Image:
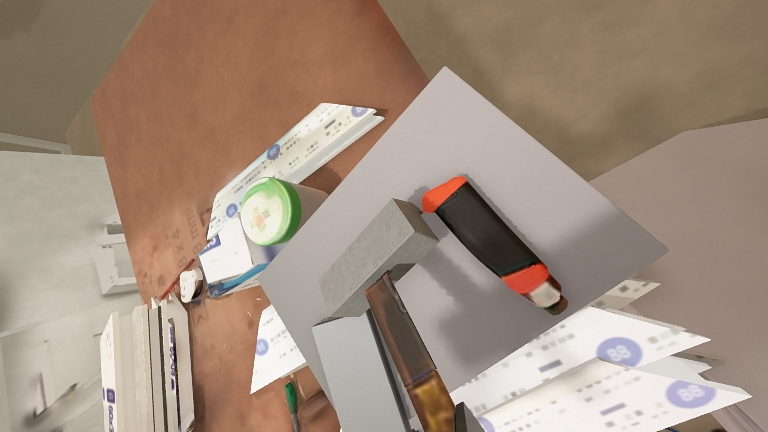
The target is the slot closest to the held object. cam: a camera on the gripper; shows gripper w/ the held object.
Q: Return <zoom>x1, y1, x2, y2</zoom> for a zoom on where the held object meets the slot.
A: <zoom>290, 220, 470, 400</zoom>
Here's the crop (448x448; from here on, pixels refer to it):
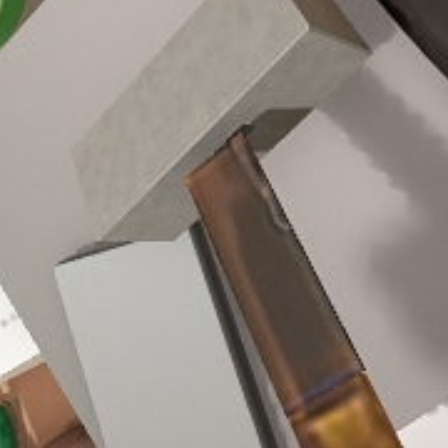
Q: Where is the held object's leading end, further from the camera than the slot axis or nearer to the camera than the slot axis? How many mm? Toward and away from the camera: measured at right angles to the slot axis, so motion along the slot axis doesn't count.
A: 14.3 mm nearer
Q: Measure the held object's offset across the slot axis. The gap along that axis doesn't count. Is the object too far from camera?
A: No
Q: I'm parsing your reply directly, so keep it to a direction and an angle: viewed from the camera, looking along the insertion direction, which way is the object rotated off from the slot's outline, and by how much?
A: clockwise 5.5°
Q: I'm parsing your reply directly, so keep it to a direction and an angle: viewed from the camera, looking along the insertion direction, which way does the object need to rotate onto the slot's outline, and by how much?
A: counterclockwise 5.5°
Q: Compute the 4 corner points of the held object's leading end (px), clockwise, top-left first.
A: (184, 177), (240, 131), (243, 132), (187, 177)
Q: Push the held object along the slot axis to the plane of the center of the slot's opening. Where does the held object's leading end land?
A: (204, 135)
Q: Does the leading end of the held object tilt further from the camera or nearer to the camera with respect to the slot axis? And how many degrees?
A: 5.7° nearer
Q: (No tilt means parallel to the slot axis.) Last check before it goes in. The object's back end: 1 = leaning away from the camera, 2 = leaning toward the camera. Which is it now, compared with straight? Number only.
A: 1
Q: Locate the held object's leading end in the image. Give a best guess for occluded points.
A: (213, 155)
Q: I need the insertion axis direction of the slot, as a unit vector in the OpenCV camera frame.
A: [-0.40, -0.65, 0.65]
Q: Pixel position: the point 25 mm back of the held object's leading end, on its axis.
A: (252, 238)
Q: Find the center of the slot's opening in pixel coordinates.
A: (221, 153)
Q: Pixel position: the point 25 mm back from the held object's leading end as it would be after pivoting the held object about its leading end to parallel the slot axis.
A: (249, 235)
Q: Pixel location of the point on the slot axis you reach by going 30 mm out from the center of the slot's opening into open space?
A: (262, 243)
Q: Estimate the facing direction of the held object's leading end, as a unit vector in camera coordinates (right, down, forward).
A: [-0.42, -0.71, 0.57]
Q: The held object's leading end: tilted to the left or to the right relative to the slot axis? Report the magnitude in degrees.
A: 0.7° left
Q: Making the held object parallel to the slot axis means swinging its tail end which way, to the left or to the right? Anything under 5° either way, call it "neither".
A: neither
